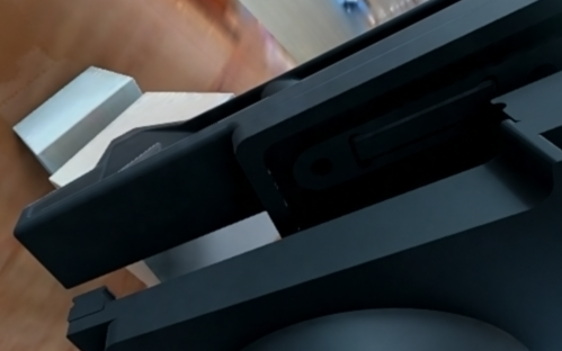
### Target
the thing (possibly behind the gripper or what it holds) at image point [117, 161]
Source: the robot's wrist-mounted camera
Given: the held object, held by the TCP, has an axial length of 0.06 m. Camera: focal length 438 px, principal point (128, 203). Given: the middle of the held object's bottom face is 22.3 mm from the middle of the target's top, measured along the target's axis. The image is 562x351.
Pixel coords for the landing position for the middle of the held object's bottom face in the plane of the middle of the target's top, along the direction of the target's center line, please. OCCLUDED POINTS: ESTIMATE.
(115, 168)
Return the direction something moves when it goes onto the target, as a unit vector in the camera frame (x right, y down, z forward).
[-0.42, -0.36, 0.84]
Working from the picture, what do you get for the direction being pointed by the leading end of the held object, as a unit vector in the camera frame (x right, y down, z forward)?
[-0.44, -0.23, 0.87]
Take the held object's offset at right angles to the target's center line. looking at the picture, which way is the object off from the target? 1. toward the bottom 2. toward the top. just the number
1
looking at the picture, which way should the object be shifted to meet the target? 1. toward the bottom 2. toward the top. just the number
2
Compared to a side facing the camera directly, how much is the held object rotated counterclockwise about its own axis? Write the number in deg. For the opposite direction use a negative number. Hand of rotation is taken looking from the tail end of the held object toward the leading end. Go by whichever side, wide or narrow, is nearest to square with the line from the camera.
-28
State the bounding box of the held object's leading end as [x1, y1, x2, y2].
[48, 91, 206, 266]
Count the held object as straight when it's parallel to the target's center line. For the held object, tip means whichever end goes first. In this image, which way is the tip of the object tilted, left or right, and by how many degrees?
Left, 2 degrees
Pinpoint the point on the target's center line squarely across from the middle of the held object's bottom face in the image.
(136, 174)
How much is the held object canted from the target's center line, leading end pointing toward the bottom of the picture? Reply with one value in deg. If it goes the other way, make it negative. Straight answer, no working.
8
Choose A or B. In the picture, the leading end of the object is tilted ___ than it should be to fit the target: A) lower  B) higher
A
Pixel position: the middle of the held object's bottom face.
(134, 182)
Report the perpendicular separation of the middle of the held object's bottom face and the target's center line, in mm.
3.9 mm
